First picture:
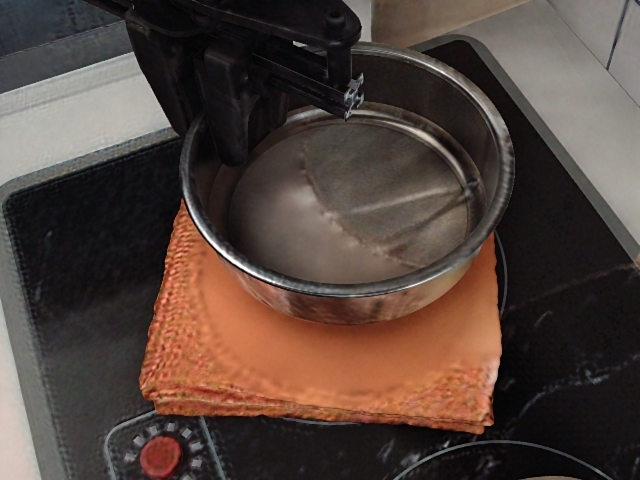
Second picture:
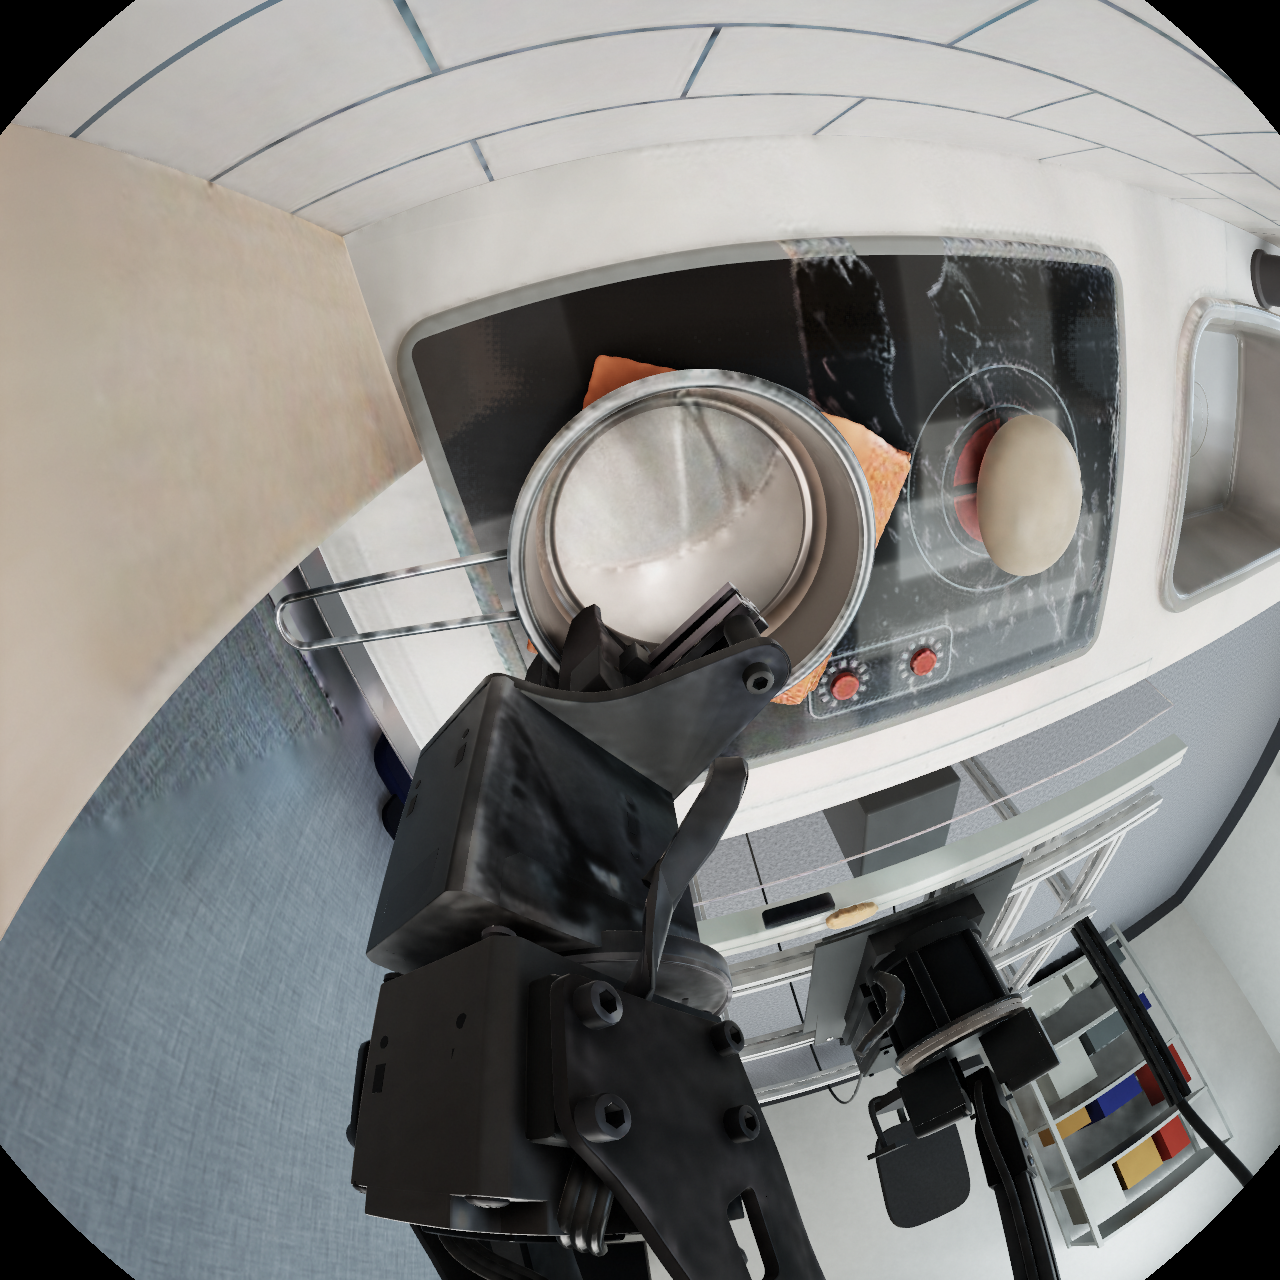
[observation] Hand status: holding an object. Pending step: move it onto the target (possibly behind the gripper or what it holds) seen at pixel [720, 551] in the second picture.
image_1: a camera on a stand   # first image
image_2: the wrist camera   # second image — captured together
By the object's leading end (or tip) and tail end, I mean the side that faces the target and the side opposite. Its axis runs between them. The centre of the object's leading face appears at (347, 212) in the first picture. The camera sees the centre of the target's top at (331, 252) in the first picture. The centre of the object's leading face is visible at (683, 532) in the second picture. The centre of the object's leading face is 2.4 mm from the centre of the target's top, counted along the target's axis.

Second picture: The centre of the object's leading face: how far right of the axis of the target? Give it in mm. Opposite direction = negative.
-13
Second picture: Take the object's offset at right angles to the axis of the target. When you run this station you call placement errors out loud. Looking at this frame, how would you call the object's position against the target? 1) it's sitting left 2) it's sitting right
1
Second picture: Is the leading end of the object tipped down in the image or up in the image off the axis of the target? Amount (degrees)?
Down, 1°
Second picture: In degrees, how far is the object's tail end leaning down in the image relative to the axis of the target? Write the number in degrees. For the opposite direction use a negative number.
-1
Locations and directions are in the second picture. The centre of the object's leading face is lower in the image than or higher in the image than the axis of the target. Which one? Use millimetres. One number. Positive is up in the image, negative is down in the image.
8
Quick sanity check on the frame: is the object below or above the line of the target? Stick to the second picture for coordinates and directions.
Above
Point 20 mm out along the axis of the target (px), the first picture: (328, 215)
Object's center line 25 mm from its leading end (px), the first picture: (345, 162)
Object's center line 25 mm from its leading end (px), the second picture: (700, 561)
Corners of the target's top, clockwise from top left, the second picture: (597, 338), (915, 448), (801, 710), (520, 662)
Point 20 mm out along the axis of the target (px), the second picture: (737, 576)
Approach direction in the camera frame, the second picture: [-0.11, -0.49, 0.86]
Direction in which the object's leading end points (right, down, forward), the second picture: [-0.11, -0.48, 0.87]
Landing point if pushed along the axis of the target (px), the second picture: (682, 529)
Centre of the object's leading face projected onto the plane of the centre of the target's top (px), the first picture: (347, 217)
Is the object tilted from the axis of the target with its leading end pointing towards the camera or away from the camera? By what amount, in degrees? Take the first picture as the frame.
0°
